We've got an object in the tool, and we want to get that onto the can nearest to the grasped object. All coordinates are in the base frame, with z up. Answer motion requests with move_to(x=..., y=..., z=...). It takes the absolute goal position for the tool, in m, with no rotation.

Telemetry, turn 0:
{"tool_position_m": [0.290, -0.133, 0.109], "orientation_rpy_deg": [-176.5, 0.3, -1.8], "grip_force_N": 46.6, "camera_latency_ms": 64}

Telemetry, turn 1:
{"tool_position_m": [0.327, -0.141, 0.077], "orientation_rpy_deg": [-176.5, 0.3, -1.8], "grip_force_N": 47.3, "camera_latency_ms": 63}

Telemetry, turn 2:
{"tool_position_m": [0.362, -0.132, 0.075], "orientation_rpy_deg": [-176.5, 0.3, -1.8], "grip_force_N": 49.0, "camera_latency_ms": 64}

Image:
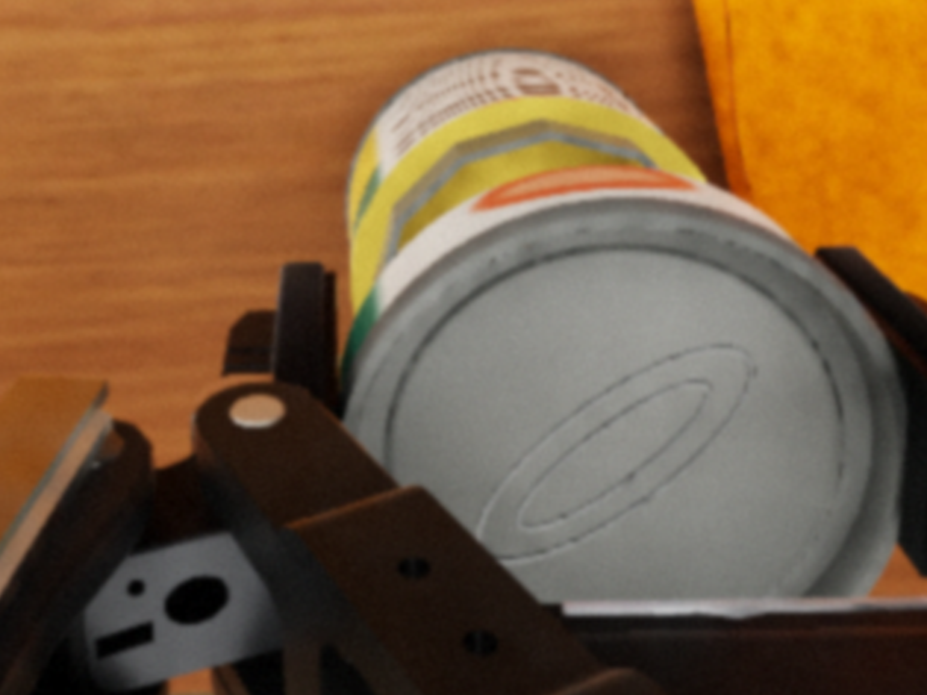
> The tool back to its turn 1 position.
move_to(x=0.327, y=-0.141, z=0.077)
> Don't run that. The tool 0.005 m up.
move_to(x=0.362, y=-0.132, z=0.080)
